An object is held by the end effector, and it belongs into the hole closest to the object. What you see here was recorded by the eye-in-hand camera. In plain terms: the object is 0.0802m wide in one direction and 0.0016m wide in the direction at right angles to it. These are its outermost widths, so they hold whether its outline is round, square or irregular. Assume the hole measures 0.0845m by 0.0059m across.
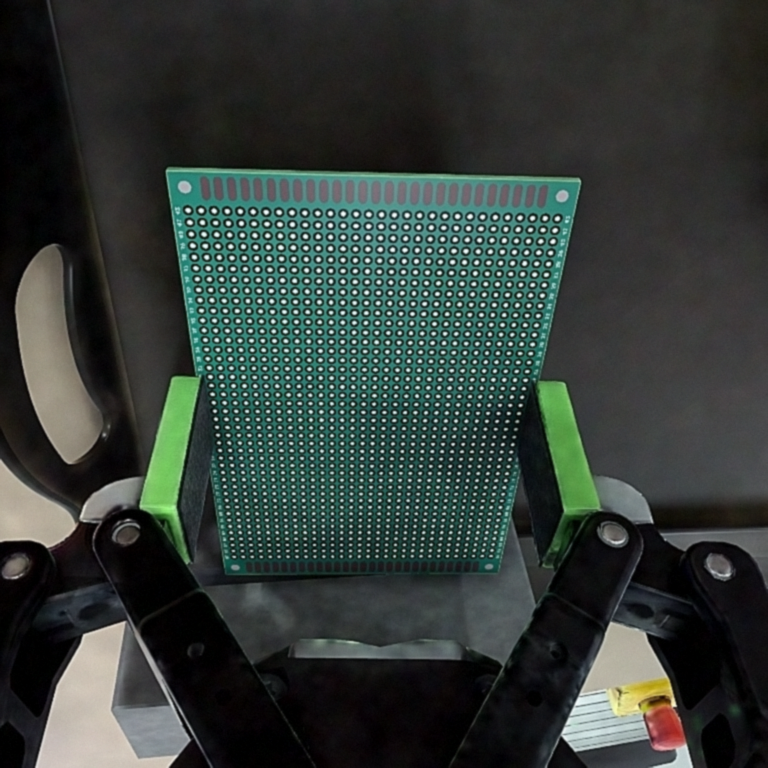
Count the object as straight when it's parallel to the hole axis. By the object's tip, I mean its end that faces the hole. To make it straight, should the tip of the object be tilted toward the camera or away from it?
The tip should be tilted 8° away from the camera.

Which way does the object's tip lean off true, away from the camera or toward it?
Toward

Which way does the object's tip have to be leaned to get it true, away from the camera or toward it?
Away

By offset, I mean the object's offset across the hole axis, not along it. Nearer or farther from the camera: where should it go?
farther

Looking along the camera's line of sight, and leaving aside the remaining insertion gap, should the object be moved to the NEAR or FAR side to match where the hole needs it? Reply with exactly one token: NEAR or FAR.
FAR

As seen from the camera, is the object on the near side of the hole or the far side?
near

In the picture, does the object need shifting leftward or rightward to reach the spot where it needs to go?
It needs shifting leftward.

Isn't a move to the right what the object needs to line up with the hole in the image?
No

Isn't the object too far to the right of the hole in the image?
Yes

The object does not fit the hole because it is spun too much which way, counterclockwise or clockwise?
clockwise
